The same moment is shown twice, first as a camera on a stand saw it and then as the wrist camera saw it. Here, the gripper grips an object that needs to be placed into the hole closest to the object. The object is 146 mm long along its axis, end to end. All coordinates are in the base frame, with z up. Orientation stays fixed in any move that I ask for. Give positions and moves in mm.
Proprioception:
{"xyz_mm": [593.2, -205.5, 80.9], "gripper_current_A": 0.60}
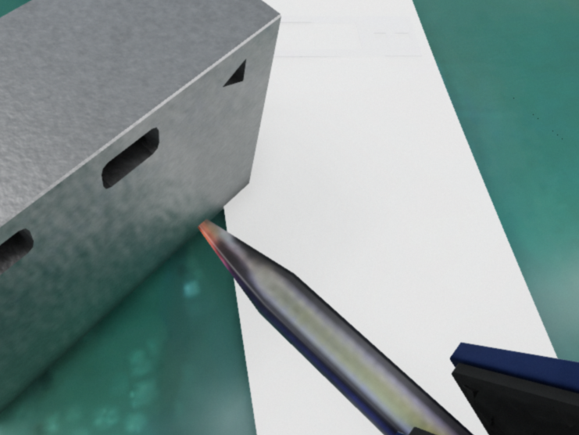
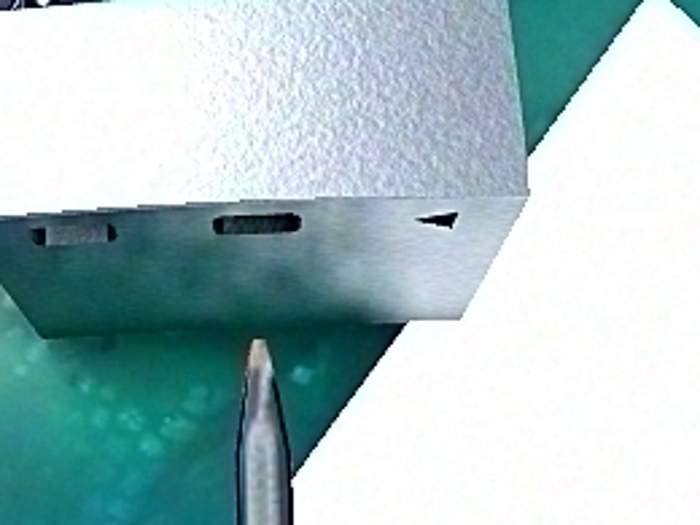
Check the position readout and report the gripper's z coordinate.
80.9
